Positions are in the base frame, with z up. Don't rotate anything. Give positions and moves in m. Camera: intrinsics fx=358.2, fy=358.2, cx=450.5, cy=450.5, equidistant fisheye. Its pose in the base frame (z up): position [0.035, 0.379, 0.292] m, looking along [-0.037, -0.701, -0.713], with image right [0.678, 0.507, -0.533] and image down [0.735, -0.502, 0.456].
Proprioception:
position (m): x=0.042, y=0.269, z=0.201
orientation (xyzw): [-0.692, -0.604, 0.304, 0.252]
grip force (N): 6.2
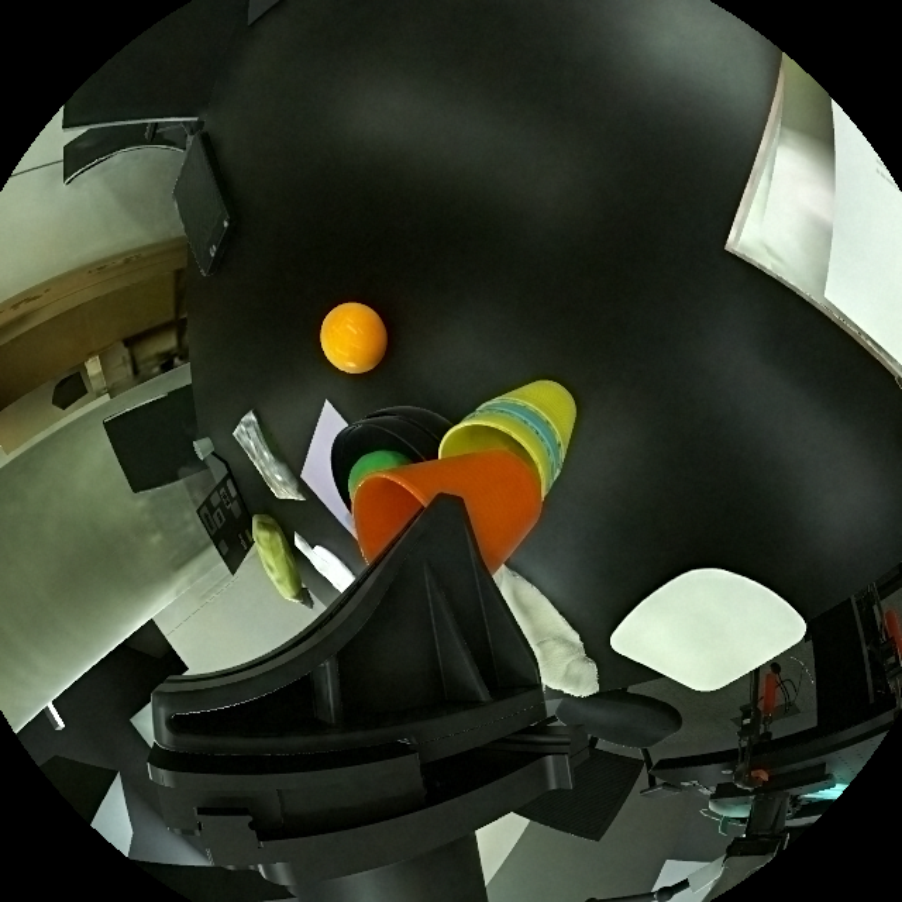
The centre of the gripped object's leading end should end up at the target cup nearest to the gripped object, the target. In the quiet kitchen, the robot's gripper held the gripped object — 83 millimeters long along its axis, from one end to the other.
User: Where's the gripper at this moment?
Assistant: x=0.042, y=0.269, z=0.201
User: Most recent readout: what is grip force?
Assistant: 6.2 N
